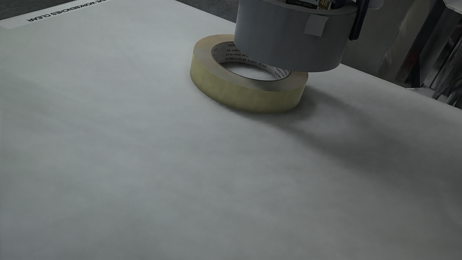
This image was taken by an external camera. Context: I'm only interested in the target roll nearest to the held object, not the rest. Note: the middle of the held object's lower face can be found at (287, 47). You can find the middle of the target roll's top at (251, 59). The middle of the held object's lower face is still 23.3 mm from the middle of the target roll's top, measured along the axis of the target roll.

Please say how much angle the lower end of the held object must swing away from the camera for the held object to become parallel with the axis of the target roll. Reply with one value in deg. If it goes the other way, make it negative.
1

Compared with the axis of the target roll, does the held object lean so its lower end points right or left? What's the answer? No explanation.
right

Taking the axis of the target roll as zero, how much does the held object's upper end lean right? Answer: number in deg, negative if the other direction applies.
-4

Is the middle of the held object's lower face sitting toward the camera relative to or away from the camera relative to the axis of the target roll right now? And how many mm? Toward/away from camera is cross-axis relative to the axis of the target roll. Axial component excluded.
Hard to tell from this view: somewhere between 6 mm toward and 5 mm away. I'd look again from closer, or from another side.

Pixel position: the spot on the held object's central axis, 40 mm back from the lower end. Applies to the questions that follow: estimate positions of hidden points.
(297, 5)

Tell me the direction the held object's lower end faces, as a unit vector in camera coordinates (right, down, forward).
[-0.14, 0.82, 0.55]

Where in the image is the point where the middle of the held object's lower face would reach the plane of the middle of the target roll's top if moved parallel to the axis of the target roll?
(279, 69)

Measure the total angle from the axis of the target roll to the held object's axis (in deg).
4°
